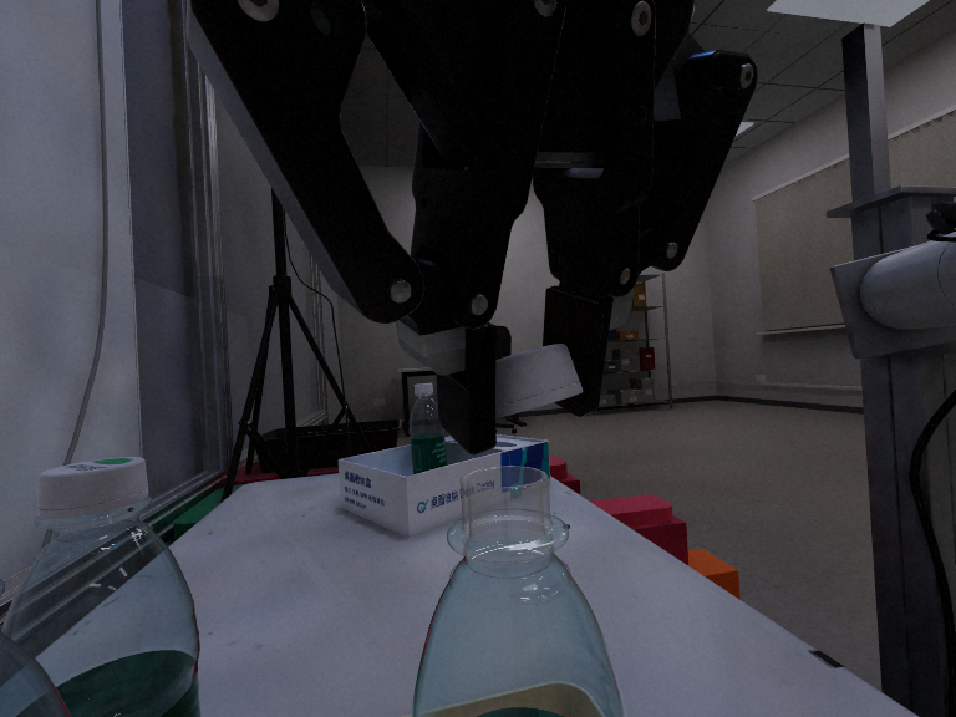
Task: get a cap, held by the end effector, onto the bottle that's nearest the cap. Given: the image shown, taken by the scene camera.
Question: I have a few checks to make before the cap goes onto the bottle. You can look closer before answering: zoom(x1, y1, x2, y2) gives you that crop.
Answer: zoom(430, 300, 670, 540)
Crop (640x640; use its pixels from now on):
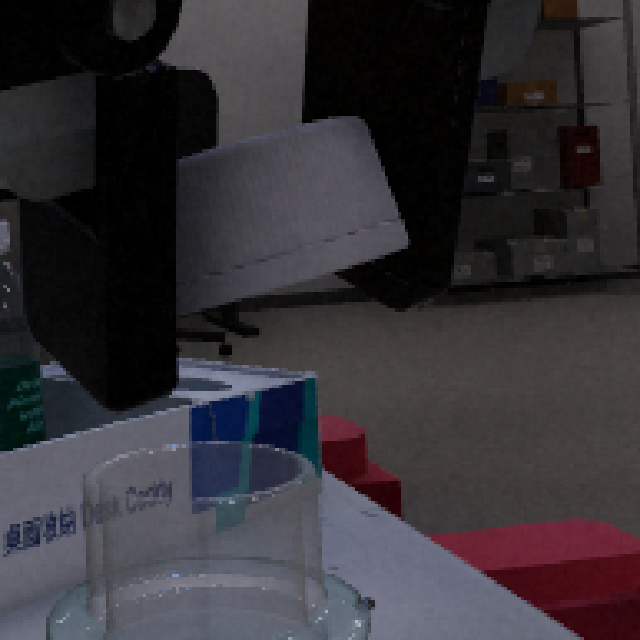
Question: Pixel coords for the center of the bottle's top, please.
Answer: (198,468)
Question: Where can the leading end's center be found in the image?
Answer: (267,286)
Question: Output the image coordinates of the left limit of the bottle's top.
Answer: (81,473)
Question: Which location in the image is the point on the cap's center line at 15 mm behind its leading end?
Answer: (229,159)
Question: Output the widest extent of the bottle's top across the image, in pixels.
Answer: 236 px
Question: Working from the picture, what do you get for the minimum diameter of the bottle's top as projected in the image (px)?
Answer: 62 px
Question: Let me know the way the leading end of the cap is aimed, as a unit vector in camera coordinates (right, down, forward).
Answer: [0.28, 0.95, -0.10]
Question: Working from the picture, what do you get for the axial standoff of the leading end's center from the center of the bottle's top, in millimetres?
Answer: 18.8 mm
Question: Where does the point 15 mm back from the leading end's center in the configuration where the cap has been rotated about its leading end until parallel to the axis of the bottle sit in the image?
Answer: (259,153)
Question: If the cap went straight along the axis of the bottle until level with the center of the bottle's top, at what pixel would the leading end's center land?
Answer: (277,452)
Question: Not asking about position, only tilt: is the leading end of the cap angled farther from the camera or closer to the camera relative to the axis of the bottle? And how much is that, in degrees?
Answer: Closer, 5°
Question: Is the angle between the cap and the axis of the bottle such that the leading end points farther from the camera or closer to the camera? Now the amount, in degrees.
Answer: Closer, 5°
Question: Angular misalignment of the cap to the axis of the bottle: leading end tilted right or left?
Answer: Right
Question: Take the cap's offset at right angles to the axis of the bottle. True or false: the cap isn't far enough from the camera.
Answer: False
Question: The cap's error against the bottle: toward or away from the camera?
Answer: Away
